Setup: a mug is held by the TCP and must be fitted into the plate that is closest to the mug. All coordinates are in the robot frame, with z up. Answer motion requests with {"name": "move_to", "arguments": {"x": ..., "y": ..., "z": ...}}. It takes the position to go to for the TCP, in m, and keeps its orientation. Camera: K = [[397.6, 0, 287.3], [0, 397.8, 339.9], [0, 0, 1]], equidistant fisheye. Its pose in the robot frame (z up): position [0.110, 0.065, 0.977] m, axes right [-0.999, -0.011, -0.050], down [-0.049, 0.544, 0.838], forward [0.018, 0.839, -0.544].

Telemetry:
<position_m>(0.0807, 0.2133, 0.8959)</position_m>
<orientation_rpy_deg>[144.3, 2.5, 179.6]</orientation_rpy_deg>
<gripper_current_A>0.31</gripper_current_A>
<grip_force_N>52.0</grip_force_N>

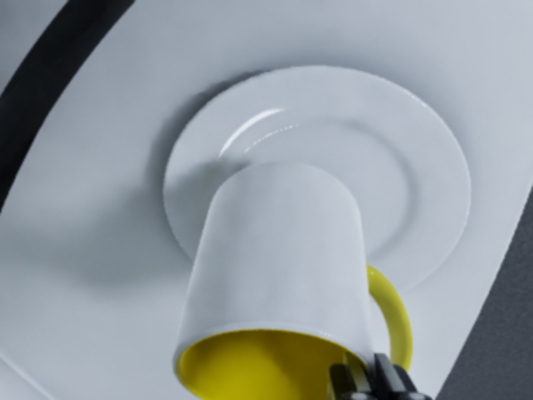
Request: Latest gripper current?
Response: 0.31 A

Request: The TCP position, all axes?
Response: (0.0807, 0.2133, 0.8959)

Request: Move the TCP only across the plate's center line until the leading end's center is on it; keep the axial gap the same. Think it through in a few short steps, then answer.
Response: Now at (0.0807, 0.2133, 0.8959)
Move by (-0.0187, 0.0125, 0.0000)
x: 0.0807 - 0.0187 = 0.0620
y: 0.2133 + 0.0125 = 0.2258
z: 0.8959 + 0.0000 = 0.8959
Answer: {"name": "move_to", "arguments": {"x": 0.0620, "y": 0.2258, "z": 0.8959}}

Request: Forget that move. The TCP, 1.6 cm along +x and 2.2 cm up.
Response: {"name": "move_to", "arguments": {"x": 0.0967, "y": 0.2133, "z": 0.9179}}
